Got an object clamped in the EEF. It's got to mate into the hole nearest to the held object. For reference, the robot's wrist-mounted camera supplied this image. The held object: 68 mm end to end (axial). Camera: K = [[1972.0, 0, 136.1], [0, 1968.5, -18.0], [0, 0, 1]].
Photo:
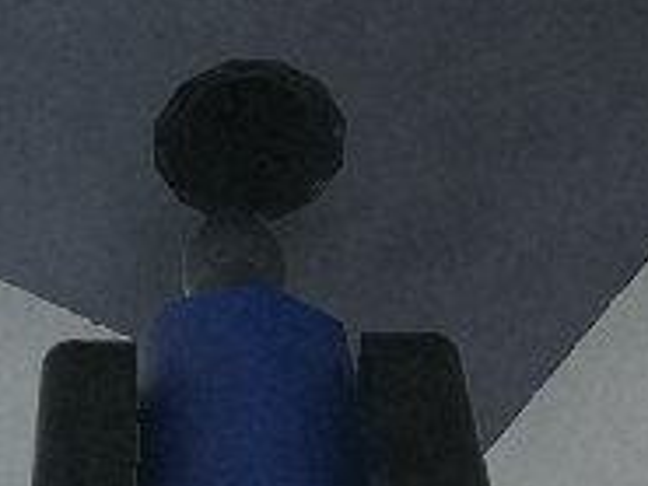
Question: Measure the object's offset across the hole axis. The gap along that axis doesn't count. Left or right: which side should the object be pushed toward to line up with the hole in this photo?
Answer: right
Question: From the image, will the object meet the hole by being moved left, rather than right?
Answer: No
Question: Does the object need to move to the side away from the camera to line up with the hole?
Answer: No
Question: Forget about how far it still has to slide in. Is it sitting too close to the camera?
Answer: No
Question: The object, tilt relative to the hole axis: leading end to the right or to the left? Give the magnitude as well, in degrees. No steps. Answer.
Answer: 1 degree right
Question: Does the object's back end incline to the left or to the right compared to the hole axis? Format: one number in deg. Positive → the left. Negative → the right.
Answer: 1
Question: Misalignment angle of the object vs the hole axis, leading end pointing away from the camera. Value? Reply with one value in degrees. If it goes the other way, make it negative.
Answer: 0
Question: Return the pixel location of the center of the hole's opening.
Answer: (249, 143)
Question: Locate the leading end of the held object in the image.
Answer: (232, 232)
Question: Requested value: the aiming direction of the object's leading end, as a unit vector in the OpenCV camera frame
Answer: [0.01, -0.46, 0.89]
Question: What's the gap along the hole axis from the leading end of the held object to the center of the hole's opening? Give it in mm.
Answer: 3 mm
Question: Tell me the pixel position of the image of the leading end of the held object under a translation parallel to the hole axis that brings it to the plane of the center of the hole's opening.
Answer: (230, 214)
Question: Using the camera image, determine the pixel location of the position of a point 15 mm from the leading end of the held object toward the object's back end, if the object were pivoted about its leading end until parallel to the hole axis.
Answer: (244, 351)
